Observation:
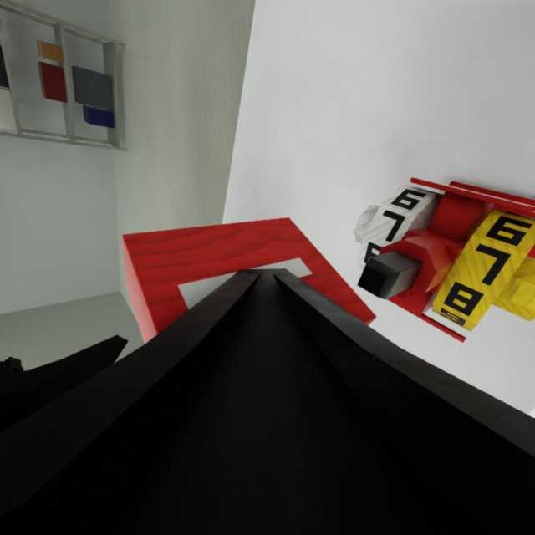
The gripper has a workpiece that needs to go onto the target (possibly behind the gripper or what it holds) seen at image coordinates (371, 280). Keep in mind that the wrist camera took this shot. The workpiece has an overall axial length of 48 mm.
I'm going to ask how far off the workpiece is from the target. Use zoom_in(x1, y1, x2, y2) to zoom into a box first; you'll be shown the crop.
zoom_in(230, 180, 420, 370)
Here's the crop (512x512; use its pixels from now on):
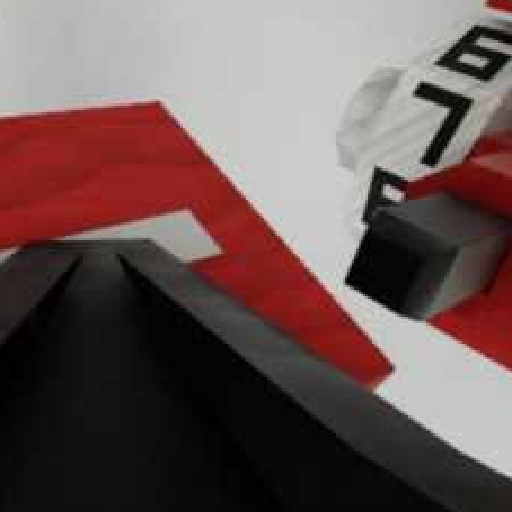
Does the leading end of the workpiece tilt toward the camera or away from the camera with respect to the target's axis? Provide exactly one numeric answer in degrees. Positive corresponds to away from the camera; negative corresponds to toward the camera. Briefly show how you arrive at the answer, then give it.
If it were straight, the workpiece would be seen about 40° from end-on
It's seen about 47° from end-on
Its tail end leans 47 - 40 = 7° away from the camera, so its leading end points toward the camera
Final answer: -7
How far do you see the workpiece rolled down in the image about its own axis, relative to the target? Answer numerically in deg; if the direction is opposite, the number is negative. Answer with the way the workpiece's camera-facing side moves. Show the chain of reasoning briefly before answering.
Across its leading end, its midline runs from (133, 158) to (343, 419)
Matched to the target, that would run from (123, 186) to (364, 392)
So it's rolled about 13° down in the image
Final answer: +13
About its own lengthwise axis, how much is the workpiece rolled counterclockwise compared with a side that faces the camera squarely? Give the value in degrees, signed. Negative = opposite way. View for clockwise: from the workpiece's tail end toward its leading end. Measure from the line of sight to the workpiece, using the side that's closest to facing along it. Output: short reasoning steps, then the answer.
Across its leading end, its midline runs from (133, 158) to (343, 419)
Square to the camera, that would run from (172, 110) to (281, 444)
So it's rolled about 29° counterclockwise
Final answer: +29
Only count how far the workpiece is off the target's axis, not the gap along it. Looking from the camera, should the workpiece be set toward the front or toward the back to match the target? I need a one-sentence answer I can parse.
It should be set toward the front.
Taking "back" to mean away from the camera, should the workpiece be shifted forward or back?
forward
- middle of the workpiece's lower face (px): (225, 273)
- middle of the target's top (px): (382, 270)
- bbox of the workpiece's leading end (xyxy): [109, 99, 399, 463]
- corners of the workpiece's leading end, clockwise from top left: (160, 99), (399, 368), (296, 463), (109, 210)
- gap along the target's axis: 25.7 mm
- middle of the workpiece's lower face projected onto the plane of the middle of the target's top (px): (339, 238)
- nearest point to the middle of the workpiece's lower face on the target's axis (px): (272, 315)
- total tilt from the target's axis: 7°
